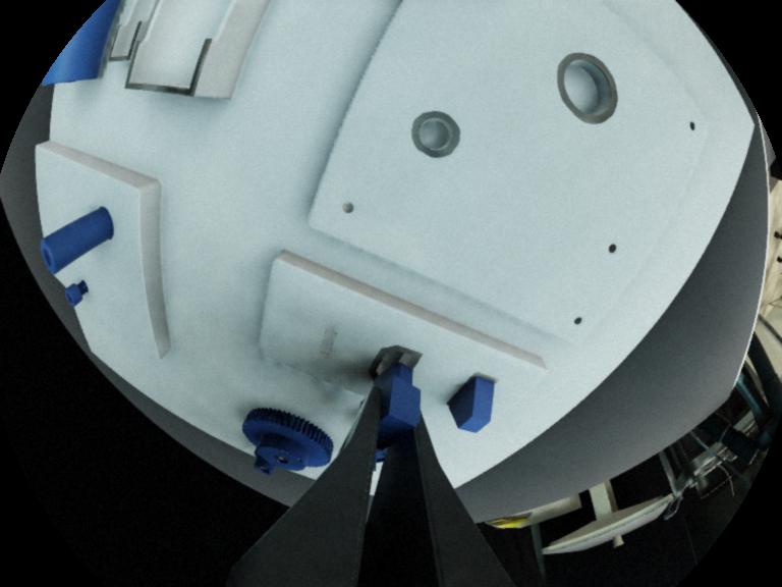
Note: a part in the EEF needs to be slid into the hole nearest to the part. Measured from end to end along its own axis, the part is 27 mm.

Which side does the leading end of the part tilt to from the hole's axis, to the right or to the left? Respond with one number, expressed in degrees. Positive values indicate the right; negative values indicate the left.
0

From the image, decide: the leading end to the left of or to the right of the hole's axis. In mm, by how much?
right, 0.3 mm

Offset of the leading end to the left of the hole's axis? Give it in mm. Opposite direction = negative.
-0.3

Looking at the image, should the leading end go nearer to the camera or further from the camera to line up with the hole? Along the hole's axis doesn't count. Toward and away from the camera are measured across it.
nearer

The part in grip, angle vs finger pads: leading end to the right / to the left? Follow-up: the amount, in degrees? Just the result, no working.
0°
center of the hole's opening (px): x=392, y=367
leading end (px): x=391, y=375
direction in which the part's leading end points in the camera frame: [0.09, -0.50, 0.86]
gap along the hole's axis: 2.9 mm
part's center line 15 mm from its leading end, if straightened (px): x=388, y=406
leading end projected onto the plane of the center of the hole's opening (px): x=392, y=370
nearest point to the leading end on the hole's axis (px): x=391, y=372
